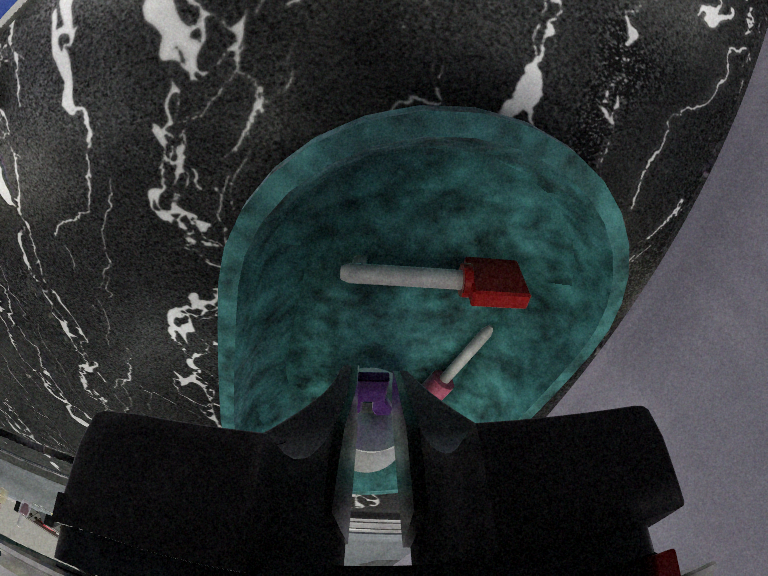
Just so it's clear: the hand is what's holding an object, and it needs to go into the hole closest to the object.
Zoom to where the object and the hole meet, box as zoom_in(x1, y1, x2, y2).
zoom_in(310, 340, 430, 460)
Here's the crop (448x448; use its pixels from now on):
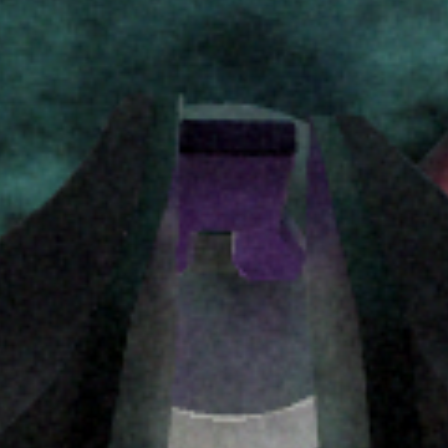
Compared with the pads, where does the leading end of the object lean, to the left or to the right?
Left
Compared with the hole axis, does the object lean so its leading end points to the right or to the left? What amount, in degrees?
1 degree right
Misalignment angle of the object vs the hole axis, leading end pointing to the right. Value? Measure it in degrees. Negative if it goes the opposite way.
1
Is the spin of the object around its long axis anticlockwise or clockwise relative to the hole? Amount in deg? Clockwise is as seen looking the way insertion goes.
1 degree anticlockwise
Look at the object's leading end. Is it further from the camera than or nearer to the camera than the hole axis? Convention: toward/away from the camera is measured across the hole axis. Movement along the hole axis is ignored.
Nearer
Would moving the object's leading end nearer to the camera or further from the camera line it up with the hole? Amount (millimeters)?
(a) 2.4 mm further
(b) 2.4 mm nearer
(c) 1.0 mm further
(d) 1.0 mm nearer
a
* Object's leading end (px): (210, 267)
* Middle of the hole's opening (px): (227, 253)
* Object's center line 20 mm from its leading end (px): (219, 202)
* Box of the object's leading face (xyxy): [120, 251, 301, 283]
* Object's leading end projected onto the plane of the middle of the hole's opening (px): (210, 269)
